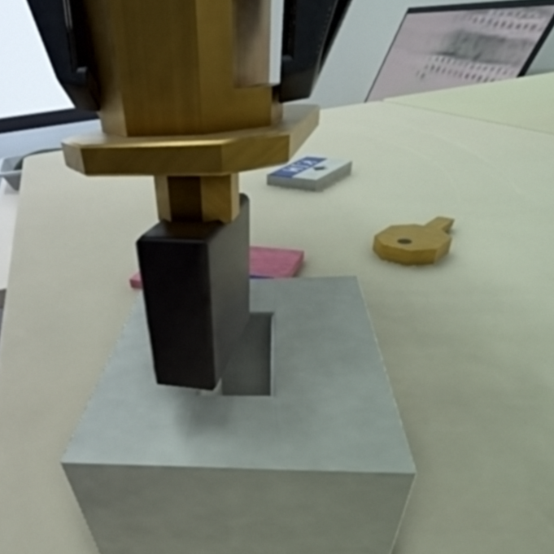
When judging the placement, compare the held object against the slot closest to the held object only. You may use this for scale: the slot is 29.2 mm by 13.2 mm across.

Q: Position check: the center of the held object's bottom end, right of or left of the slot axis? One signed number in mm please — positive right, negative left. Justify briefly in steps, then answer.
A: Leading end at x=207, y=350, slot at x=240, y=348
Gap along the axis ≈ 9.4 mm
Pushed straight in, it lands at x=211, y=392
Its miss has a component of 31.5 px left
Scale that way ≈ 5.03 px/mm
Offset = 31.5 / 5.03 = 6.3 mm
=> -6.3
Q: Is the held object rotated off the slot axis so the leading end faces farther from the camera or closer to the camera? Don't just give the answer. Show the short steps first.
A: Leading end at x=207, y=350
30 mm back along its center line: x=195, y=157
If it were straight, that would be at x=188, y=161
The difference has a component of 4.0 px farther from the camera
At about 1.8 px/mm, that's 4.0 / 1.8 = 2.2 mm
Its top leans asin(2.2 / 30) = 4° that way, so its leading end points closer to the camera
=> closer
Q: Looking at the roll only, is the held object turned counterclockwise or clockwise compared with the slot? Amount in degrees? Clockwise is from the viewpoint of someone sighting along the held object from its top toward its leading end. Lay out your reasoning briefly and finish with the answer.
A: Across its leading end, its midline runs from x=180, y=347 to x=235, y=353
Matched to the slot, that would run from x=179, y=350 to x=235, y=350
So it's rolled about 10° clockwise
=> 10° clockwise
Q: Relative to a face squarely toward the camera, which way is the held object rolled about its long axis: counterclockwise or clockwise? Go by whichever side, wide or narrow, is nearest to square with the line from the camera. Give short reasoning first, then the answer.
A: Across its leading end, its midline runs from x=180, y=347 to x=235, y=353
Square to the camera, that would run from x=178, y=352 to x=235, y=348
So it's rolled about 18° clockwise
=> clockwise
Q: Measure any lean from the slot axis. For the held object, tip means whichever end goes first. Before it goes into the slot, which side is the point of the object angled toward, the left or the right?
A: It's angled toward the left.
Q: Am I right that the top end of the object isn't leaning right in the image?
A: No
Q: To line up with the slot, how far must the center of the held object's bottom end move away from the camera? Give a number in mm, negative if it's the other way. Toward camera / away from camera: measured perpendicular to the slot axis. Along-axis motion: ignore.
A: 13.8
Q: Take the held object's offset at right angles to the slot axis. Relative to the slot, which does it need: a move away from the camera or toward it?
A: away
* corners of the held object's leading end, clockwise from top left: x=201, y=316, x=250, y=319, x=215, y=395, x=153, y=388
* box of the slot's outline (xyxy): [198, 312, 273, 394]
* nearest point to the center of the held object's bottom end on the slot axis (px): x=238, y=308
